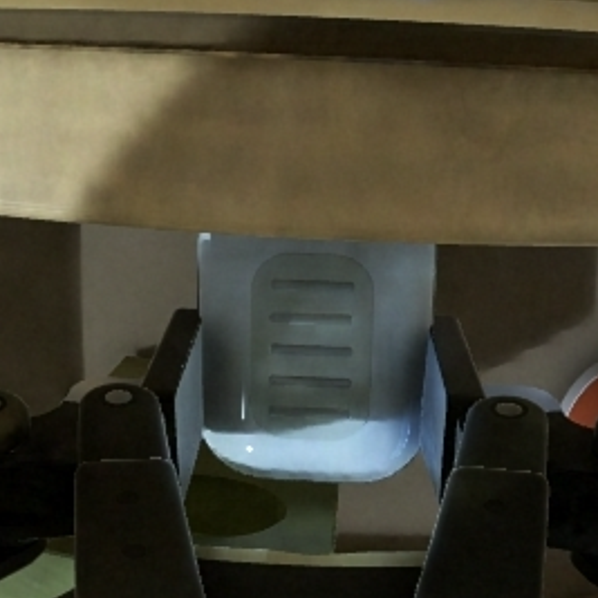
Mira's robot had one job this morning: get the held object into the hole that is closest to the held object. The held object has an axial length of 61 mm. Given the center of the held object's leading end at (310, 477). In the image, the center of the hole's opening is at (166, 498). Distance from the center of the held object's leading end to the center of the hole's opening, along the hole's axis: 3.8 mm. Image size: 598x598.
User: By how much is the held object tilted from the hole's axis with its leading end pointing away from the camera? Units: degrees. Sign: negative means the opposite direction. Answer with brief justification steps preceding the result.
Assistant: Leading end at (310, 477)
30 mm back along its center line: (314, 339)
If it were straight, that would be at (318, 342)
The difference has a component of 3.7 px further from the camera
At about 1.73 px/mm, that's 3.7 / 1.73 = 2.1 mm
Its back end leans asin(2.1 / 30) = 4° that way, so its leading end points nearer to the camera
=> -4

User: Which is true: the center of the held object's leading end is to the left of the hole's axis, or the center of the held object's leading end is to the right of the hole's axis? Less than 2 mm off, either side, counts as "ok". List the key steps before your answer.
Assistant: Leading end at (310, 477), hole at (166, 498)
Gap along the axis ≈ 3.8 mm
Pushed straight in, it lands at (309, 493)
Its miss has a component of 143.6 px to the right
Scale that way ≈ 5.02 px/mm
Offset = 143.6 / 5.02 = 28.6 mm
=> right

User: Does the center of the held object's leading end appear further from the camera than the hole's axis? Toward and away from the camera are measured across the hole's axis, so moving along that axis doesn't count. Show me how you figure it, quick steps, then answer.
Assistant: Leading end at (310, 477), hole at (166, 498)
Gap along the axis ≈ 3.8 mm
Pushed straight in, it lands at (309, 493)
Its miss has a component of 10.4 px further from the camera
Scale that way ≈ 2.46 px/mm
Offset = 10.4 / 2.46 = 4.2 mm
=> yes
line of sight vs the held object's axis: 65 degrees
